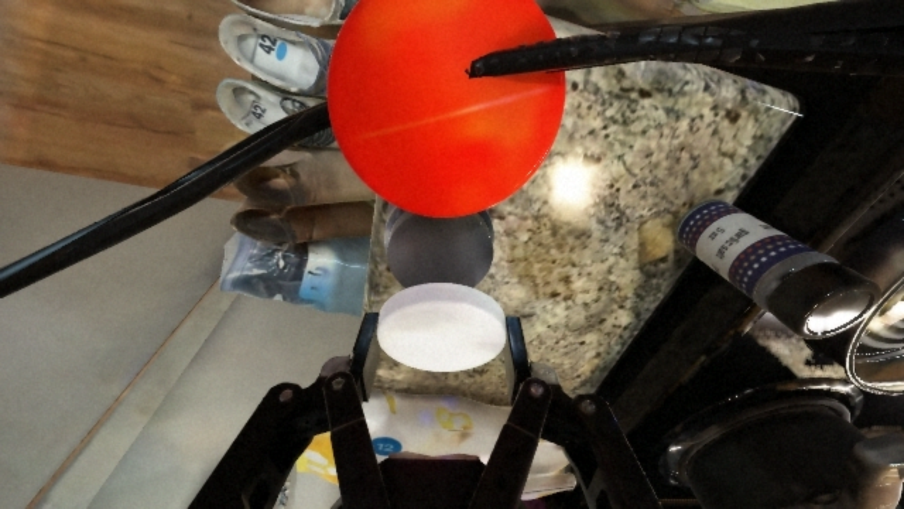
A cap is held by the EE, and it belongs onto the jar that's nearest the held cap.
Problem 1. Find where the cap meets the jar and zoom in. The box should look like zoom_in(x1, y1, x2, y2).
zoom_in(280, 130, 560, 410)
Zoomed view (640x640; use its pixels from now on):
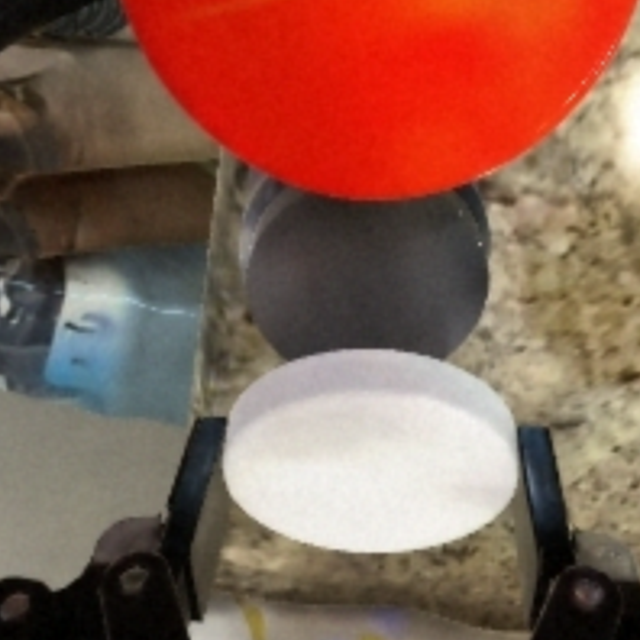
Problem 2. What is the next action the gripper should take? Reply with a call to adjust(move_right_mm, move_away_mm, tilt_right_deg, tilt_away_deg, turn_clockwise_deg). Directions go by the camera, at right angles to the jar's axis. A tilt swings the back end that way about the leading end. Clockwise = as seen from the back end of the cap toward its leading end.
adjust(2.5, -25.6, 6, -11, 0)
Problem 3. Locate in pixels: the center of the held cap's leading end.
[372, 441]
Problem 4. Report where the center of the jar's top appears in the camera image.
[369, 291]
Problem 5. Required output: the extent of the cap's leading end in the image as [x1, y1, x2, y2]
[229, 347, 514, 512]
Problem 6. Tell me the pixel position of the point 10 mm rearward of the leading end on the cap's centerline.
[370, 479]
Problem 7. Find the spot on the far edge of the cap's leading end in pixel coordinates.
[381, 512]
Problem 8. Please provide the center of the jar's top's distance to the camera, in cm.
17.8 cm
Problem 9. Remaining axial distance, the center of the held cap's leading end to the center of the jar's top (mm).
23 mm
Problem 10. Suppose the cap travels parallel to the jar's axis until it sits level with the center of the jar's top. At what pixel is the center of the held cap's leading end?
[366, 375]
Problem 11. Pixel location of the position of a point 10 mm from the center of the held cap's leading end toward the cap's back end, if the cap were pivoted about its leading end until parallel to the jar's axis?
[374, 473]
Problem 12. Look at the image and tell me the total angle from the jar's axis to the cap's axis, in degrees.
13 degrees
